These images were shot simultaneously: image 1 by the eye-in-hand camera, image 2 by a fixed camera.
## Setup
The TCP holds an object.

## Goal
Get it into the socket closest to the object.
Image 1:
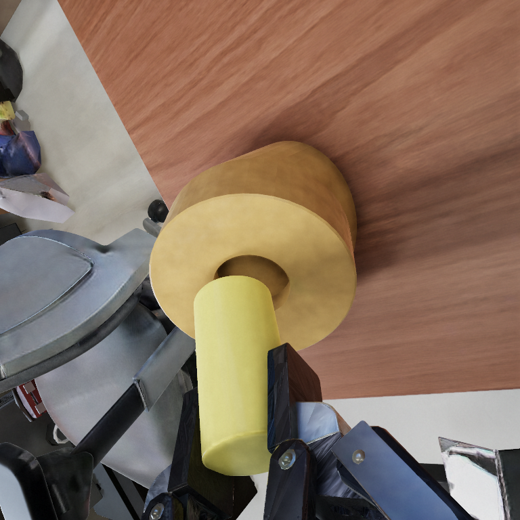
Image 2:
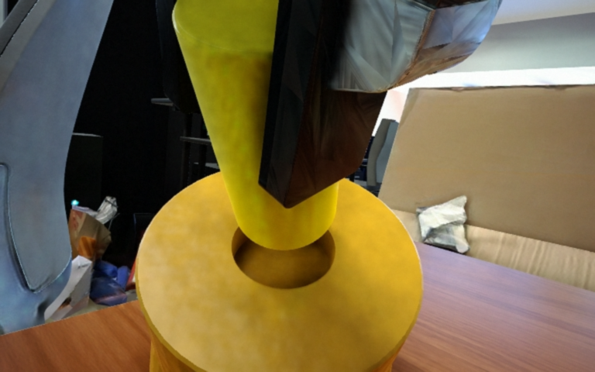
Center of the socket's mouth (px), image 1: [251, 286]
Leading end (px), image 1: [232, 301]
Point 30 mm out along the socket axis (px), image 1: [243, 340]
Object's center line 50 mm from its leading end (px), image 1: [248, 423]
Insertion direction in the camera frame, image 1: [0.08, -0.59, 0.80]
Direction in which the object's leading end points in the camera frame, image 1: [-0.14, -0.70, 0.70]
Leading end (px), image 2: [285, 205]
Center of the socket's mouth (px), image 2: [284, 244]
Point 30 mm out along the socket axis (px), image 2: [292, 163]
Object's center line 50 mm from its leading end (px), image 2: [272, 54]
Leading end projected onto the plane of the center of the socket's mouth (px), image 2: [283, 228]
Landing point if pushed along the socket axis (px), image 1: [235, 284]
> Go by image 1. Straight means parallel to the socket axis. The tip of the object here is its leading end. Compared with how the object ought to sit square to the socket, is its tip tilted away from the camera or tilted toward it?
Toward it
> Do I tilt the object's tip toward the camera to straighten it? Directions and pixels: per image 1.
No.
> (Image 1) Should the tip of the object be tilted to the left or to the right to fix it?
The tip should be tilted to the right.
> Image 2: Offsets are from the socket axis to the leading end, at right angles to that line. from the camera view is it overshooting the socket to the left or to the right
to the left
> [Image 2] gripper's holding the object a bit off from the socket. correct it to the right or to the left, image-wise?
to the right
